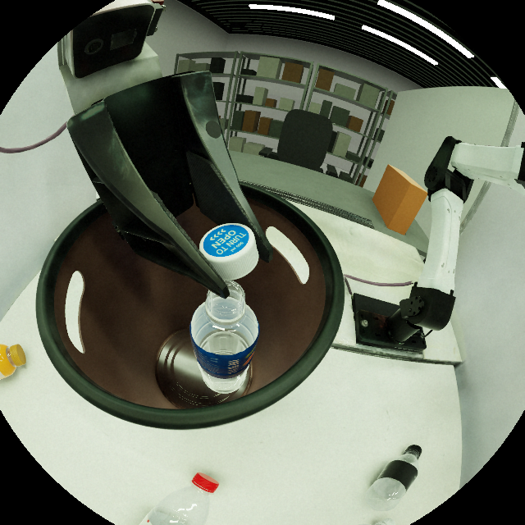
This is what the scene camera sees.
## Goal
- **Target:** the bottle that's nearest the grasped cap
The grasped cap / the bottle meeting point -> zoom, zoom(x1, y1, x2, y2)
zoom(170, 210, 270, 310)
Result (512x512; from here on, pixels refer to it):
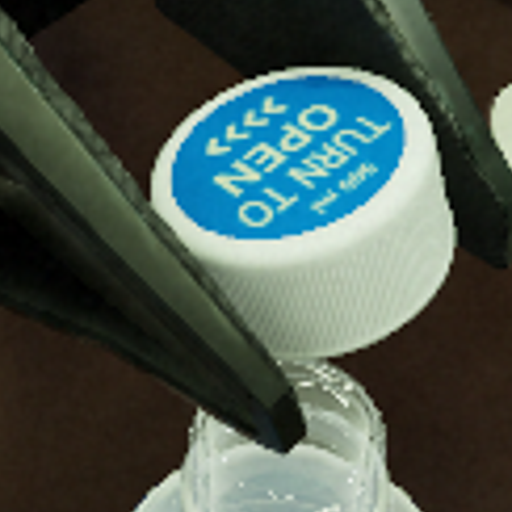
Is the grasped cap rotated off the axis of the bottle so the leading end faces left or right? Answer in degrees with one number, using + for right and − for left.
16.5
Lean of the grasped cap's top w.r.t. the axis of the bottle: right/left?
left
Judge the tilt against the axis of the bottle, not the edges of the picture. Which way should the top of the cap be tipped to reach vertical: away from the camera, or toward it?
away
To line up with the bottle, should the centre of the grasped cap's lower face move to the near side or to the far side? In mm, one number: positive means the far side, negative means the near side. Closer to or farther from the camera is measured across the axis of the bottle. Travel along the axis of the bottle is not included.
1
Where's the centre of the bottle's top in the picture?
(288, 422)
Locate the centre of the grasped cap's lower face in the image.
(316, 250)
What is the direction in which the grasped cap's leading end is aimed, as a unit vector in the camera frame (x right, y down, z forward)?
[0.11, 0.66, 0.74]
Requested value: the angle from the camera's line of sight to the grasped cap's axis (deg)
45.1
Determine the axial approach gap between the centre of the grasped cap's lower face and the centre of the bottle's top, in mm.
33
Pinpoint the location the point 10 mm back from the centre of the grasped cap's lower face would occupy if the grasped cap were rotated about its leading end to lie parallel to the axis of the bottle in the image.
(324, 181)
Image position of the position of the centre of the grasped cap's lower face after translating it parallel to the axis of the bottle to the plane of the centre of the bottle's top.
(298, 426)
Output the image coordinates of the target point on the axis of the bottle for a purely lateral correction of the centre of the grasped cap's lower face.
(303, 245)
